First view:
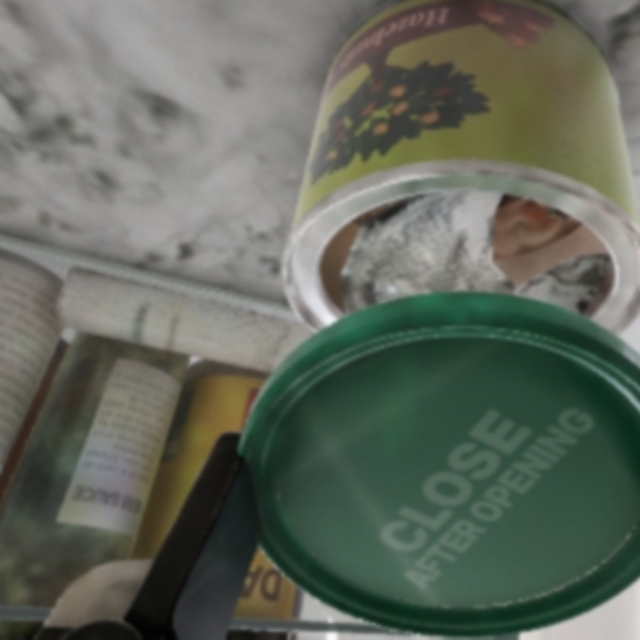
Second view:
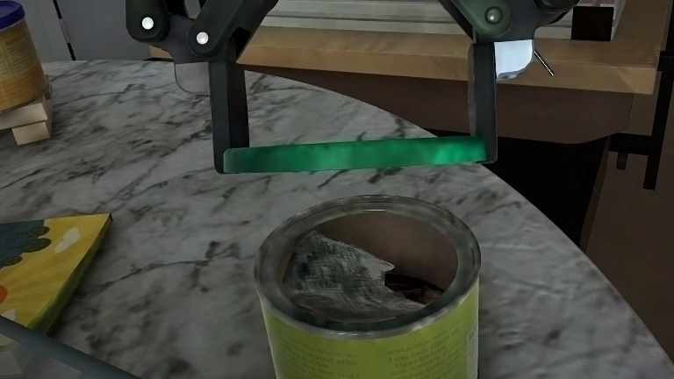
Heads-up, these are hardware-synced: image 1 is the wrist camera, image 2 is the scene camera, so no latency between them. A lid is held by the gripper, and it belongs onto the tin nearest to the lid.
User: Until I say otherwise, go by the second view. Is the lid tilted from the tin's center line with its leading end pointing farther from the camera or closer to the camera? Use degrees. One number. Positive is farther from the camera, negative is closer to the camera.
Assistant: -27
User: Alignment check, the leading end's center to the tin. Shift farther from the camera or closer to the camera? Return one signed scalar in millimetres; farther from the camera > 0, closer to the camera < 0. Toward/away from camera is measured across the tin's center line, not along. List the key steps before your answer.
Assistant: The second view: leading end at [355, 165], tin at [365, 253]
The first view: leading end at [463, 480], tin at [466, 302]
Let g be the gap along the axis, d the offset away from the second view's camera, and s the offset to the right in the second view
s ≈ -0.4 mm
In the second view it looks 29.9 mm out along the axis: 0.8 g + 0.6 d = 29.9
In the first view it looks 36.1 mm out along the axis: 0.84 g - 0.53 d - 0.05 s = 36.1
Solving: g = 40.4 mm, d = -4.0 mm
Answer: 4.0
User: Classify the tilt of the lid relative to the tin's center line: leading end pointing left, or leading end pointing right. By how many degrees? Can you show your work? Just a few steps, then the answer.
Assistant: Leading end at [355, 165]
10 mm back along its center line: [353, 135]
If it were straight, that would be at [352, 138]
The difference has a component of 1.6 px right
At about 3.0 px/mm, that's 1.6 / 3.0 = 0.5 mm
Its rear end leans asin(0.5 / 10) = 3° that way, so its leading end points left
Answer: 3° left
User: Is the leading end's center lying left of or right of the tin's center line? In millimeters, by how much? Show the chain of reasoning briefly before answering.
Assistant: Leading end at [355, 165], tin at [365, 253]
Gap along the axis ≈ 40.2 mm
Pushed straight on, it lands at [364, 259]
Its miss has a component of 1.0 px left
Scale that way ≈ 2.69 px/mm
Offset = 1.0 / 2.69 = 0.4 mm
Answer: 0.4 mm left
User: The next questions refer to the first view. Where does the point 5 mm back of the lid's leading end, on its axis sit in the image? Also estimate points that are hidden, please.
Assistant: [463, 500]
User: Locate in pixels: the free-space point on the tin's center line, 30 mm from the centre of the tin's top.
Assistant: [464, 424]
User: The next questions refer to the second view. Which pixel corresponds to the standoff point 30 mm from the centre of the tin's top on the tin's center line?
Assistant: [358, 185]
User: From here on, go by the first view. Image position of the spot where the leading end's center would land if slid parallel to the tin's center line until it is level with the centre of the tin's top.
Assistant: [465, 310]
